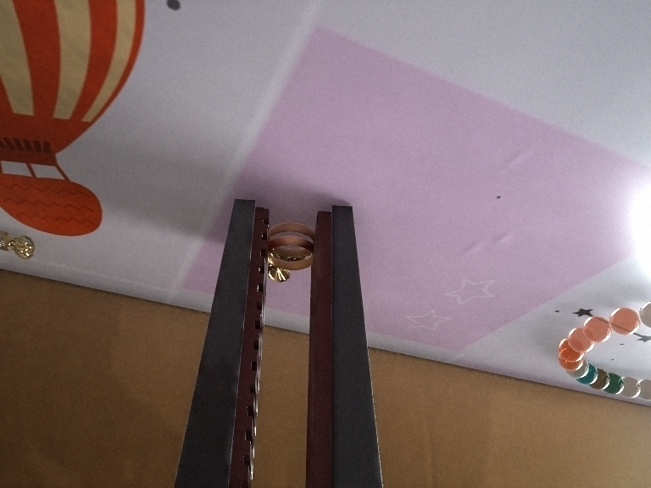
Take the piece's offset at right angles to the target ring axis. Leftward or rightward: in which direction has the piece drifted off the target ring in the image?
Leftward
